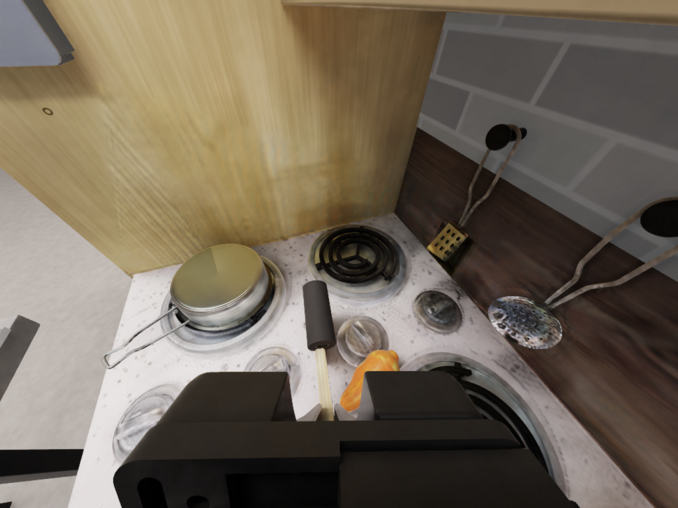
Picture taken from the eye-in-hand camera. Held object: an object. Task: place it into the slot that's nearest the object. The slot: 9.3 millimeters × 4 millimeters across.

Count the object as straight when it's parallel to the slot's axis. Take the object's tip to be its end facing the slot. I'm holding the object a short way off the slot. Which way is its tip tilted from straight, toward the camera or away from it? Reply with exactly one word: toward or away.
away

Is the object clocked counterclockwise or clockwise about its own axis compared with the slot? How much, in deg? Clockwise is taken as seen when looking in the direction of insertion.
Can't tell exactly from this view: probably between 27° clockwise and 17° counterclockwise. A closer look or another angle would help.

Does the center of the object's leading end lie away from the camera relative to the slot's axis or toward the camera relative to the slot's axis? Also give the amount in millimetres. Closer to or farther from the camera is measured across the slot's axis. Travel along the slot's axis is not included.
Can't tell exactly from this view: somewhere between 2.0 mm toward and 8.0 mm away. I'd look again from closer, or from another side.
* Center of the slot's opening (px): [322, 345]
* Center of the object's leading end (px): [319, 349]
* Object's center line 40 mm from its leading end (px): [326, 408]
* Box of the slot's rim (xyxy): [316, 344, 327, 347]
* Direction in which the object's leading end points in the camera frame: [-0.18, -0.61, 0.77]
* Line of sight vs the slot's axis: 71°
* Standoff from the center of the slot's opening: 2.5 mm
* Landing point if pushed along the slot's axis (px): [319, 346]
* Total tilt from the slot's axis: 10°
